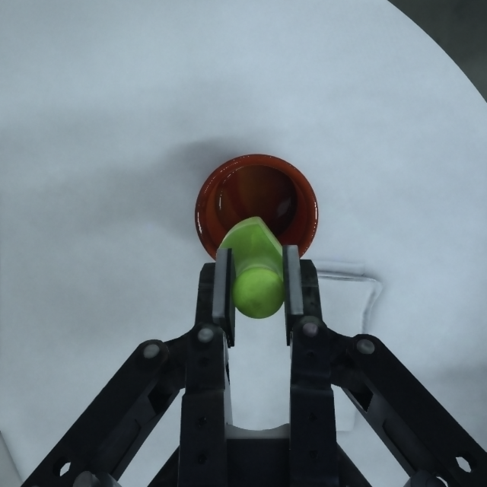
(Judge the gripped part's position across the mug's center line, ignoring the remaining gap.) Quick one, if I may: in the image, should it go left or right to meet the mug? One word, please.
left
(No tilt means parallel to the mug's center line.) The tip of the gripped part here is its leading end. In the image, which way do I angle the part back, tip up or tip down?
Tip up
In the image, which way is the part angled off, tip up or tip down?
Tip down
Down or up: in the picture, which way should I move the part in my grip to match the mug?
up
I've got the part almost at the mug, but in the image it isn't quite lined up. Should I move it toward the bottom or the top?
top
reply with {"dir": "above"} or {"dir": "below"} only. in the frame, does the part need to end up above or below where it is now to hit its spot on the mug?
{"dir": "above"}
